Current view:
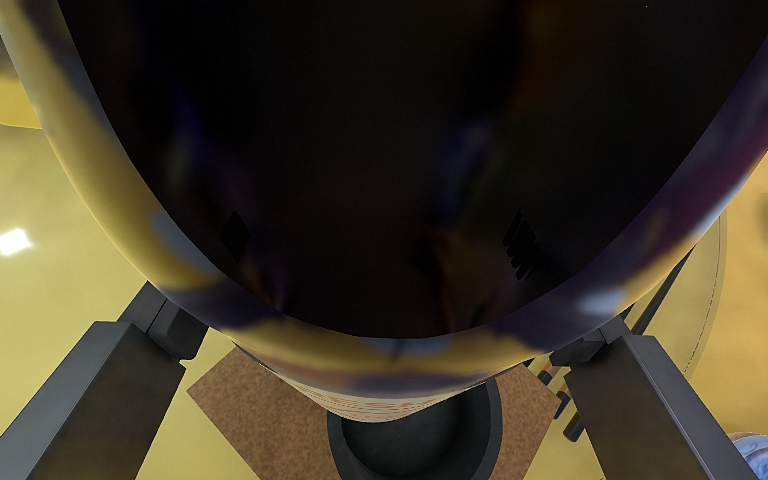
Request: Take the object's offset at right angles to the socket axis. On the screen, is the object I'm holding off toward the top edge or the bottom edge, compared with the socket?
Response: top
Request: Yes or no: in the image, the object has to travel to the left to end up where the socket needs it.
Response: No
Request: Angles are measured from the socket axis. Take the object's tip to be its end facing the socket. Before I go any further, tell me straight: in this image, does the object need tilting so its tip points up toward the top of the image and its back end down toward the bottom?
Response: Yes
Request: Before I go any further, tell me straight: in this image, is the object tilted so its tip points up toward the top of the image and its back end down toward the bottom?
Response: No
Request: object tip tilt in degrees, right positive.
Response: 8
